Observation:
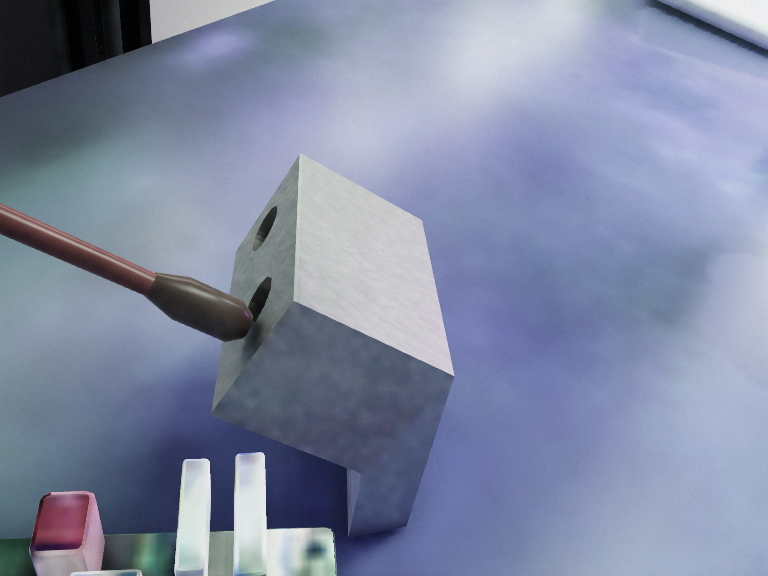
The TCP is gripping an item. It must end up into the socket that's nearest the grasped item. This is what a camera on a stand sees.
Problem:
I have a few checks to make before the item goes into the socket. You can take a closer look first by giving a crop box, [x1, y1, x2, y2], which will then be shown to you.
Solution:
[70, 170, 320, 420]
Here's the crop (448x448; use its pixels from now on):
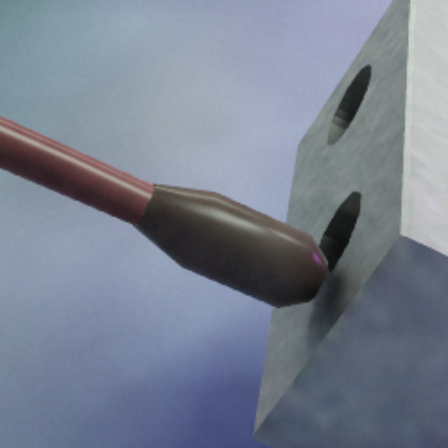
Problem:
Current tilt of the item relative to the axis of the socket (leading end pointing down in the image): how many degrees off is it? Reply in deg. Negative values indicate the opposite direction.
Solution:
-0.2
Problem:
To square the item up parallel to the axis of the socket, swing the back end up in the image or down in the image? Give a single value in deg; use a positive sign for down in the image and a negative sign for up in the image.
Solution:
-0.2
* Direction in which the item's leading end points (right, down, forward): [0.83, 0.41, 0.38]
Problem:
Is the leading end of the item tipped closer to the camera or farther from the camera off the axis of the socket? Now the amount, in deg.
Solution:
0.4 degrees farther
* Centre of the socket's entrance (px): (335, 238)
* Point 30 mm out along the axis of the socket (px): (82, 122)
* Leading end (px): (317, 281)
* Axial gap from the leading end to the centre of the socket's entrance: 1.3 mm
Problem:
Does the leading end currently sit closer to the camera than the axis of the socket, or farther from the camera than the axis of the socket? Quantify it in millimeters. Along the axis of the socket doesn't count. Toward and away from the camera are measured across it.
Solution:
5.8 mm closer
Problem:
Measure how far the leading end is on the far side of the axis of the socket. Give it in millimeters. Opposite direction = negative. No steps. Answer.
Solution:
-5.8
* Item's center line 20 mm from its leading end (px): (144, 205)
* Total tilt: 0.5 degrees
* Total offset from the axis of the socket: 7.7 mm
